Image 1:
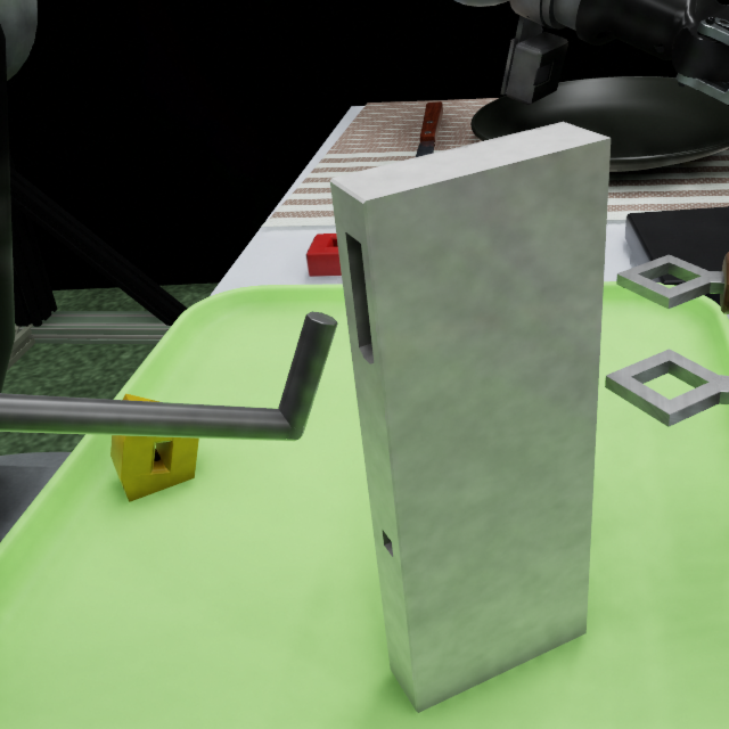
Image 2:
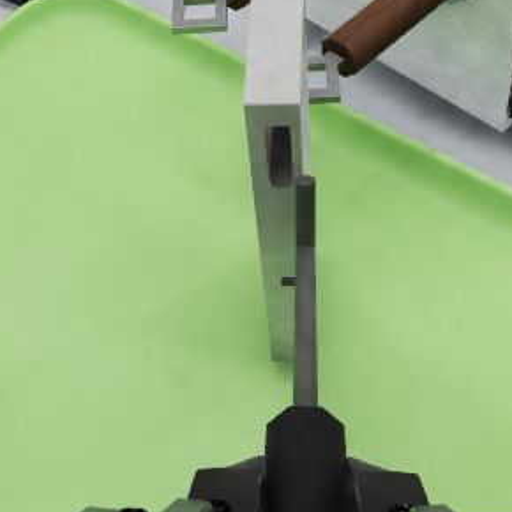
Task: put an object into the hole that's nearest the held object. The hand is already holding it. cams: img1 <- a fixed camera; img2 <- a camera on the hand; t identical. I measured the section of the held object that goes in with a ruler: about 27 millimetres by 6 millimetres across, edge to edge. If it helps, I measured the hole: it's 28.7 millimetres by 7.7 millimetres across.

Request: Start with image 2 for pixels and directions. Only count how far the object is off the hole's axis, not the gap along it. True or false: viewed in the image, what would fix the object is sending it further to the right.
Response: False
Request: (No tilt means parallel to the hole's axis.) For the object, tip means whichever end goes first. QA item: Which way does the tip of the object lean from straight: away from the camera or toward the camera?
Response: The tip leans 25° away from the camera.
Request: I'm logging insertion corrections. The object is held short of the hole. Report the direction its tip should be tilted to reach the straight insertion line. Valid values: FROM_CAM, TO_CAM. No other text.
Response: TO_CAM
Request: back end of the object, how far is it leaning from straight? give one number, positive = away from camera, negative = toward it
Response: -25°
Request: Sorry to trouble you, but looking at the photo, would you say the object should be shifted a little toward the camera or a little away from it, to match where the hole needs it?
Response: toward
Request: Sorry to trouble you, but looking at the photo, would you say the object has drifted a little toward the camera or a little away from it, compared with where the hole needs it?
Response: away
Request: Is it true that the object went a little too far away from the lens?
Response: Yes
